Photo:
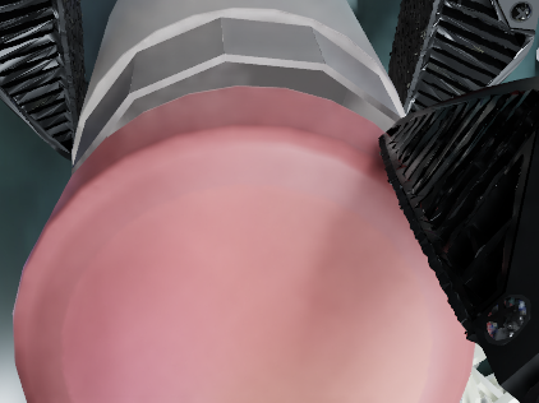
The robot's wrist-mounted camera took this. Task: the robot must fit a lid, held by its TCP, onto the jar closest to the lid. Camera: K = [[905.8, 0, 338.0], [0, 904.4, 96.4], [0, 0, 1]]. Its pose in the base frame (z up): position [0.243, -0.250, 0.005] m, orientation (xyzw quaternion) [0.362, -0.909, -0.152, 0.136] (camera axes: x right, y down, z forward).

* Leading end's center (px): (251, 276)
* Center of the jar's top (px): (253, 225)
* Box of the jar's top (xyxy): [68, 54, 430, 371]
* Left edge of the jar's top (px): (67, 246)
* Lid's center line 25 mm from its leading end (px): (249, 348)
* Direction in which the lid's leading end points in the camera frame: [-0.08, -0.30, 0.95]
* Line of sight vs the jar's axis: 30°
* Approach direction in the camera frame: [-0.14, -0.38, 0.92]
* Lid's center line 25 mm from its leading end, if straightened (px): (259, 357)
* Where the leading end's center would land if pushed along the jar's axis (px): (250, 261)
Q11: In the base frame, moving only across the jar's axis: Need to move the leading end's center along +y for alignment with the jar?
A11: No
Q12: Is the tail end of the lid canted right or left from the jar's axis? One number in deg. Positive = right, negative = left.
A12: -3
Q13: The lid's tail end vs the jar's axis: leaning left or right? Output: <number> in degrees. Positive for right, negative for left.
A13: -3
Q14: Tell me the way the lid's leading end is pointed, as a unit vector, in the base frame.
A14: [-0.10, 0.02, -0.99]
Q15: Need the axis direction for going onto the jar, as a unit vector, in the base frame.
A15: [0.00, 0.00, -1.00]
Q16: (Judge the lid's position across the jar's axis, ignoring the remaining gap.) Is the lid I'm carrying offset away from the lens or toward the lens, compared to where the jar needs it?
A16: It's offset away from the lens.
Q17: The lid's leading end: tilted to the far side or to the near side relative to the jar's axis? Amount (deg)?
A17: Far side, 5°
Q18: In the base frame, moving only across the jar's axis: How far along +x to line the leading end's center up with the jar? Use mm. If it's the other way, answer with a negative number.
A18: 5.3
